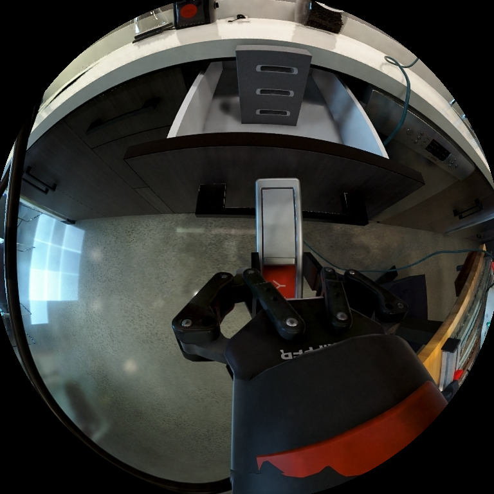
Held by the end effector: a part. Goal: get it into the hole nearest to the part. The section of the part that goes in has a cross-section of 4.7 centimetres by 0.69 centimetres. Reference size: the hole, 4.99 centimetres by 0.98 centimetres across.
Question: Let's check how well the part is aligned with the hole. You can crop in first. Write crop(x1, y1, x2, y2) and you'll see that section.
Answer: crop(80, 20, 370, 310)
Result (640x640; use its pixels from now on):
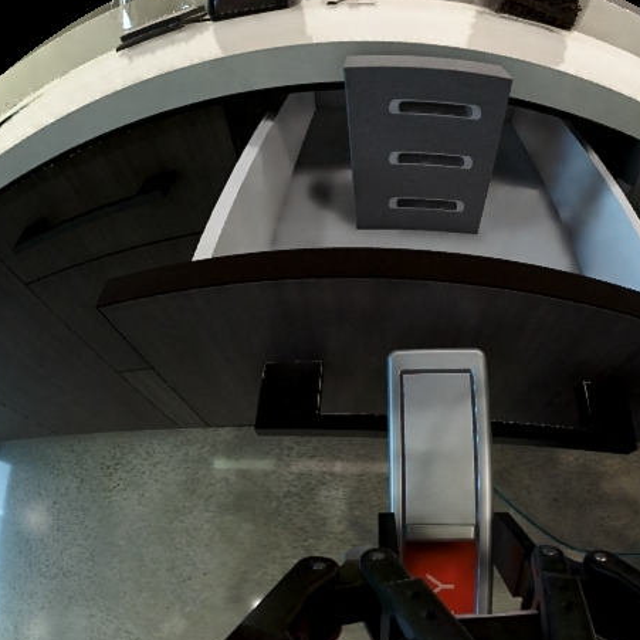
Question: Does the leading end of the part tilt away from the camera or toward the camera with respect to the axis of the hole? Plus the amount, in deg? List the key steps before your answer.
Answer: Leading end at (435, 348)
50 mm back along its center line: (440, 452)
If it were straight, that would be at (440, 447)
The difference has a component of 6.8 px away from the camera
At about 0.75 px/mm, that's 6.8 / 0.75 = 9.1 mm
Its back end leans asin(9.1 / 50) = 10° that way, so its leading end points toward the camera
=> Toward, 10 deg
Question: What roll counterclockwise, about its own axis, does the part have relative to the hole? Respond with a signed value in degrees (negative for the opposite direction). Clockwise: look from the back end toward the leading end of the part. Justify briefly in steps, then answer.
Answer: Across its leading end, its midline runs from (390, 350) to (481, 348)
Matched to the hole, that would run from (390, 348) to (480, 350)
So it's rolled about 7° counterclockwise
=> +7
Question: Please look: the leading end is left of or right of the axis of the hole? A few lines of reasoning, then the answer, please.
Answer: Leading end at (435, 348), hole at (431, 159)
Gap along the axis ≈ 180.6 mm
Pushed straight in, it lands at (417, 162)
Its miss has a component of 14.2 px left
Scale that way ≈ 1.35 px/mm
Offset = 14.2 / 1.35 = 10.5 mm
=> Left
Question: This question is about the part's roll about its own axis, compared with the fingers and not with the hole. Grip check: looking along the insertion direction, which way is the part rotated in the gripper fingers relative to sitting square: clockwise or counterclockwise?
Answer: Counterclockwise
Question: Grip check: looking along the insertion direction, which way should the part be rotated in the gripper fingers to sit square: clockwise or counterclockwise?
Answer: Clockwise
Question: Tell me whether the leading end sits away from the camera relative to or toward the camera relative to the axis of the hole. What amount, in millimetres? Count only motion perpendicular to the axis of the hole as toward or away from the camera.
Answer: Away, 1.7 mm
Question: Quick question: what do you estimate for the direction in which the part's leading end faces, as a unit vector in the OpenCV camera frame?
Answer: [-0.01, -1.00, 0.02]
